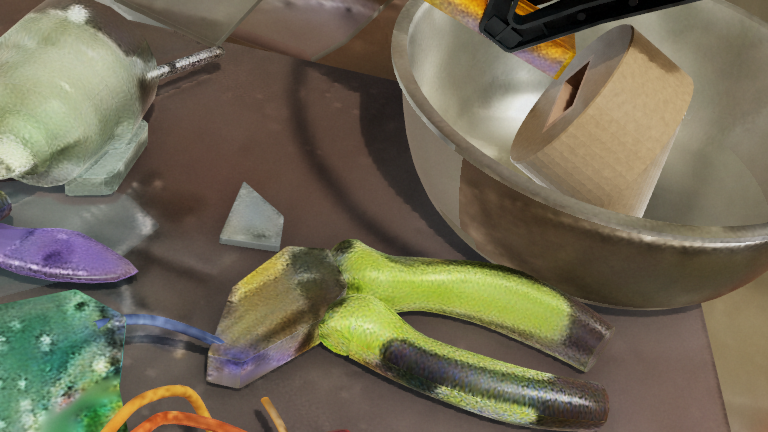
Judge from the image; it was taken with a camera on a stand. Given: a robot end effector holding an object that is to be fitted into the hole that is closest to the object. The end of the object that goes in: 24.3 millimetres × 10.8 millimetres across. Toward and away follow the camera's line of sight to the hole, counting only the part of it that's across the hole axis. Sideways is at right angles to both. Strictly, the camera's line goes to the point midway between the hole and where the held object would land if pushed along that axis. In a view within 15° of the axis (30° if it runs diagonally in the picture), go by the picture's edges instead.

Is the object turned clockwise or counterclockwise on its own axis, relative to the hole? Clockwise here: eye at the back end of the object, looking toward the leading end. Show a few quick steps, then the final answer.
Across its leading end, its midline runs from (559, 68) to (577, 43)
Matched to the hole, that would run from (559, 66) to (576, 45)
So it's rolled about 17° counterclockwise
Answer: counterclockwise
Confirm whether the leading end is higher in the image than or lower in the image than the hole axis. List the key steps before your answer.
Leading end at (568, 56), hole at (568, 92)
Gap along the axis ≈ 7.5 mm
Pushed straight in, it lands at (584, 70)
Its miss has a component of 27.3 px up in the image
Scale that way ≈ 3.0 px/mm
Offset = 27.3 / 3.0 = 9.1 mm
Answer: higher
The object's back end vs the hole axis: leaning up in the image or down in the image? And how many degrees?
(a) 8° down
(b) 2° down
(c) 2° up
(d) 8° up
a
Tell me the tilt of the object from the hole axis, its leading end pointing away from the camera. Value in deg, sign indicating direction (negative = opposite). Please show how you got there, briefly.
If it were straight, the object would be seen about 77° from end-on
It's seen about 80° from end-on
Its back end leans 80 - 77 = 3° away from the camera, so its leading end points toward the camera
Answer: -3
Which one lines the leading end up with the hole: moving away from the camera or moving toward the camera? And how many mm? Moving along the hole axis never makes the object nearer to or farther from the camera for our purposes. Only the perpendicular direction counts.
toward, 4.2 mm
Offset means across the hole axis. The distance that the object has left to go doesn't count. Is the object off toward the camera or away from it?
away
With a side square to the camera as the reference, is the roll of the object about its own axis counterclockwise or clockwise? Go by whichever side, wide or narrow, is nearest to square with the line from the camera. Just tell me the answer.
clockwise
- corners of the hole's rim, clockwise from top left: (565, 81), (590, 60), (572, 105), (546, 126)
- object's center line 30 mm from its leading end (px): (493, 9)
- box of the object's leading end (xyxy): [557, 32, 578, 81]
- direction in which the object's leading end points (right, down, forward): [0.86, 0.51, 0.11]
